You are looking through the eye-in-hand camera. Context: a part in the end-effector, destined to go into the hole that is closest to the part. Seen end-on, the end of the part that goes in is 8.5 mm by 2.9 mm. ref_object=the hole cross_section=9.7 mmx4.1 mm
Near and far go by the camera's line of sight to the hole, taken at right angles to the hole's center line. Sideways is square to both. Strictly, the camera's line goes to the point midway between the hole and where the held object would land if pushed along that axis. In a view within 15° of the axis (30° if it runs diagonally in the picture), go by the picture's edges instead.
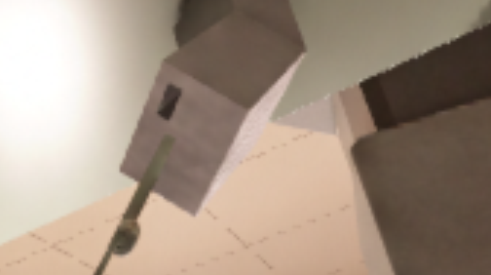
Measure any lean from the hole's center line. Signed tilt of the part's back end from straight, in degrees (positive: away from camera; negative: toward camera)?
-4.8°
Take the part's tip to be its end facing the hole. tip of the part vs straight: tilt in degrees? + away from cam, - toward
+4.8°
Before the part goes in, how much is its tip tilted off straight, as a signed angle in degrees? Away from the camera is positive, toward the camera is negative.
+4.8°
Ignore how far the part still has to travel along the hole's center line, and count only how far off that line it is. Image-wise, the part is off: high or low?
Low
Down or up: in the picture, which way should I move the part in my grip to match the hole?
up
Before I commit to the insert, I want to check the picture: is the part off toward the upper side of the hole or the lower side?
It's off toward the lower side in the picture.
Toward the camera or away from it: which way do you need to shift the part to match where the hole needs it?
Away
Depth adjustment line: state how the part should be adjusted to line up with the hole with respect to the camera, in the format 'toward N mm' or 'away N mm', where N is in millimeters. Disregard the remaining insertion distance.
away 2.5 mm
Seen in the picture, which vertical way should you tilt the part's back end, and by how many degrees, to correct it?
Up, 10.2°
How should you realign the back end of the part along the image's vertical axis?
Tilt it up
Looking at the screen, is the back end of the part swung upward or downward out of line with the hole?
downward
